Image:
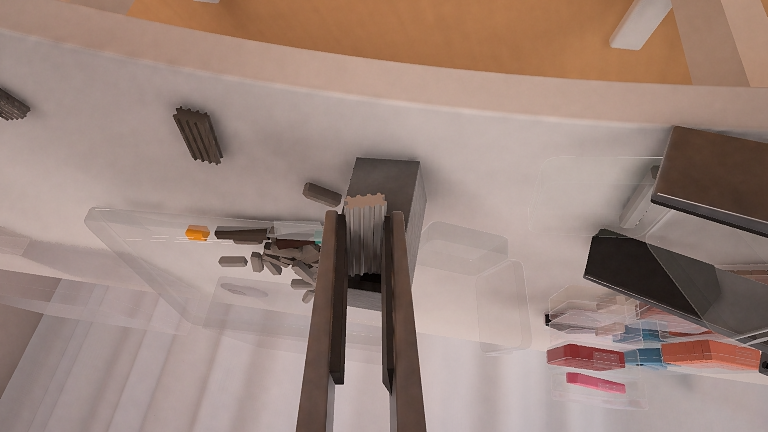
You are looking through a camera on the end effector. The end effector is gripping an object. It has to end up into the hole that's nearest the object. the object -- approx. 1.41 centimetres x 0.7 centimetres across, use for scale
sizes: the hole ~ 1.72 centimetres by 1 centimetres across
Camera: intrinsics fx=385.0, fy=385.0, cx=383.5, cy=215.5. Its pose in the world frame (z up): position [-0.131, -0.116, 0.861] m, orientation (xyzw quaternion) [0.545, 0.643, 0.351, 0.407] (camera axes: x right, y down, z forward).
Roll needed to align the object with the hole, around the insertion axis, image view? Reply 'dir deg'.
cw 25

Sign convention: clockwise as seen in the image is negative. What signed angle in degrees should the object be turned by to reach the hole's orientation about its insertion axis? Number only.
-25

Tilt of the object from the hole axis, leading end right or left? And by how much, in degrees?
12° left

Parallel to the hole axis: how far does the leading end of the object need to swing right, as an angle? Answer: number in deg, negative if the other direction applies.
12

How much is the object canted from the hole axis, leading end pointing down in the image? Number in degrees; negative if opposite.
20

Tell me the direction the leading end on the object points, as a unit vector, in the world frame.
[0.93, 0.08, 0.36]

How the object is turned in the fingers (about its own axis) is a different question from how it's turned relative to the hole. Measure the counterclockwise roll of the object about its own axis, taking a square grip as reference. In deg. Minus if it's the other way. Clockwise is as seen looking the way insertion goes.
11

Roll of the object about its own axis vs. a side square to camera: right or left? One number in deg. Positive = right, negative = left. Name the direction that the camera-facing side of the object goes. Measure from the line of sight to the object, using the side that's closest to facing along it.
11

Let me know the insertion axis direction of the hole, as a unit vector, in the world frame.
[0.97, 0.26, 0.00]

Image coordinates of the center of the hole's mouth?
[366, 269]

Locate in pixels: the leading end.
[364, 267]

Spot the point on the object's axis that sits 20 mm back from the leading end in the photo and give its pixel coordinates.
[364, 233]

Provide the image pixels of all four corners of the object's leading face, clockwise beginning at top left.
[345, 263], [379, 259], [383, 272], [348, 277]

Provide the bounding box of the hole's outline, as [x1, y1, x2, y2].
[344, 255, 389, 284]

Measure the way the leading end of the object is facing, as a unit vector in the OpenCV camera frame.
[-0.04, 0.72, 0.69]

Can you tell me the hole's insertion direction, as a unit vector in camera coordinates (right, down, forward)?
[0.18, 0.44, 0.88]

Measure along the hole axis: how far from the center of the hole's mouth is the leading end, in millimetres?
3.3 mm

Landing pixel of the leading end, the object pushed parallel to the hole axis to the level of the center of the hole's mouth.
[366, 270]
